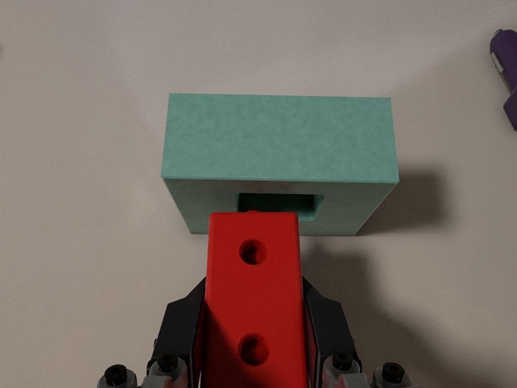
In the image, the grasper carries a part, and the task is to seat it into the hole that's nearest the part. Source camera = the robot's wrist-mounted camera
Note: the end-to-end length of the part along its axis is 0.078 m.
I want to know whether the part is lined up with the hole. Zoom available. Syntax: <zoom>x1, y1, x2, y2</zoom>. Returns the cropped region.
<zoom>40, 78, 350, 388</zoom>
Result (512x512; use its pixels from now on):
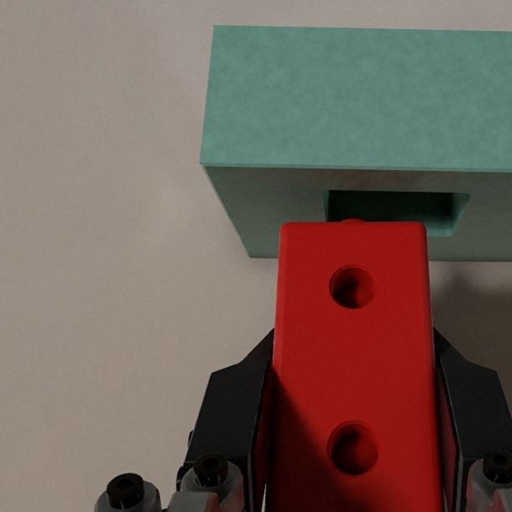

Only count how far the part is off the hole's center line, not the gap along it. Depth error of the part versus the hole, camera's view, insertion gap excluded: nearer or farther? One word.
nearer

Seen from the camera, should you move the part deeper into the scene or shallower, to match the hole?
Deeper

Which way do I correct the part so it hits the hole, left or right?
right

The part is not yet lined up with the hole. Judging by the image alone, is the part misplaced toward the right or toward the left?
Toward the left

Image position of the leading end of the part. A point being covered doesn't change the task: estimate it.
[353, 223]

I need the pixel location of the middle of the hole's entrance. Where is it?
[393, 215]

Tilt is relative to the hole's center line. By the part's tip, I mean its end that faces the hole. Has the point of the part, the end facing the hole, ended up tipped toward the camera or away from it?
Away from it

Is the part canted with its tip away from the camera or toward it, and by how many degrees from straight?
Tip away from the camera, 11°

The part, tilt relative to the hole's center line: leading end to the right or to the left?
Left

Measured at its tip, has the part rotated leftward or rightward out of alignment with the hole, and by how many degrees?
Leftward, 2°

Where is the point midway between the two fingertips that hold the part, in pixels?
[353, 325]

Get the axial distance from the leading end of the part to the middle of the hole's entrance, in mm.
4 mm

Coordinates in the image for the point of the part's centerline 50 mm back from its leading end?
[354, 415]

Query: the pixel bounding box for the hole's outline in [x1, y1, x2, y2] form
[322, 189, 472, 236]

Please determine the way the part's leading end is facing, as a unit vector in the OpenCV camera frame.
[-0.01, -0.85, 0.52]
